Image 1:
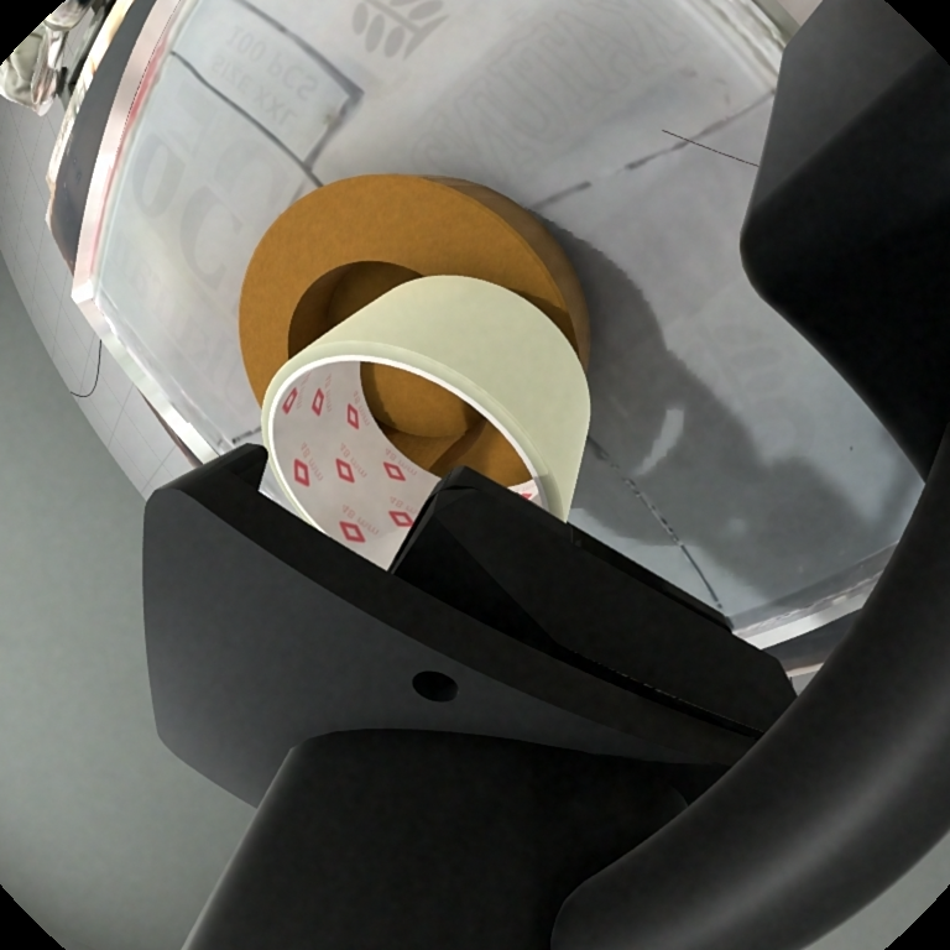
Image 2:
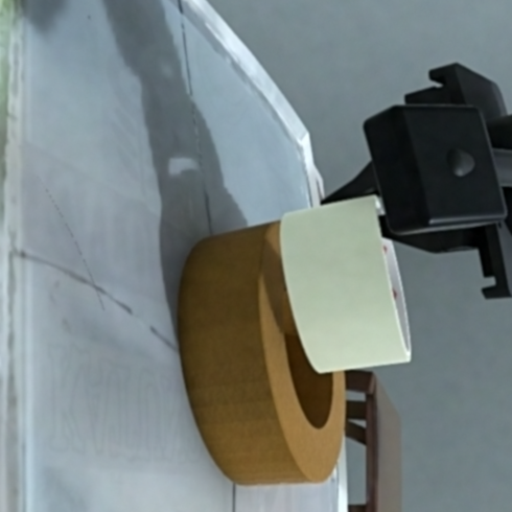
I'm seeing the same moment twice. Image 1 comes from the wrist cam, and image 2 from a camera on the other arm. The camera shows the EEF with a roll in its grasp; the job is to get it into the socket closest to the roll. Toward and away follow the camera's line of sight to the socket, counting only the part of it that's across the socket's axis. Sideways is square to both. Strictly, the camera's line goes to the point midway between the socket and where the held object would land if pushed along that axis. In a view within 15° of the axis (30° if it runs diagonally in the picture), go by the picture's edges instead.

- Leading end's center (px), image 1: (460, 400)
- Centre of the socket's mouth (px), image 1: (378, 376)
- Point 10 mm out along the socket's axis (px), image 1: (365, 388)
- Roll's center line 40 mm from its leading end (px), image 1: (407, 478)
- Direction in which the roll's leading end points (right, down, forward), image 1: [0.32, -0.64, 0.70]
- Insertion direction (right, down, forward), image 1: [0.30, -0.58, 0.76]
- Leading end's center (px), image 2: (305, 292)
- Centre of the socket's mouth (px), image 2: (310, 350)
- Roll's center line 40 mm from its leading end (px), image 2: (380, 280)
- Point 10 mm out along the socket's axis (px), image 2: (327, 348)
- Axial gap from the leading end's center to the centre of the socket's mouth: 7.6 mm
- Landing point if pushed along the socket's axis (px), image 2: (292, 294)
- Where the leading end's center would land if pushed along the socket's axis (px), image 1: (467, 390)
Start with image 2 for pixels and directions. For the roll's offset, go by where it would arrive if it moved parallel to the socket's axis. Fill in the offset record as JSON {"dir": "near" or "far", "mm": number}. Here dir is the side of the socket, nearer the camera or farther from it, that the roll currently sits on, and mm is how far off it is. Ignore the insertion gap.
{"dir": "near", "mm": 15.5}
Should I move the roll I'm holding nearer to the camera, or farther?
I should move it farther.
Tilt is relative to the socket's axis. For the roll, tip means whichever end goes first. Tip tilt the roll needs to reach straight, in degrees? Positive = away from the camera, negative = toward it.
+4°
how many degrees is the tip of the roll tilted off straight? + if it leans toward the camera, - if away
+4°
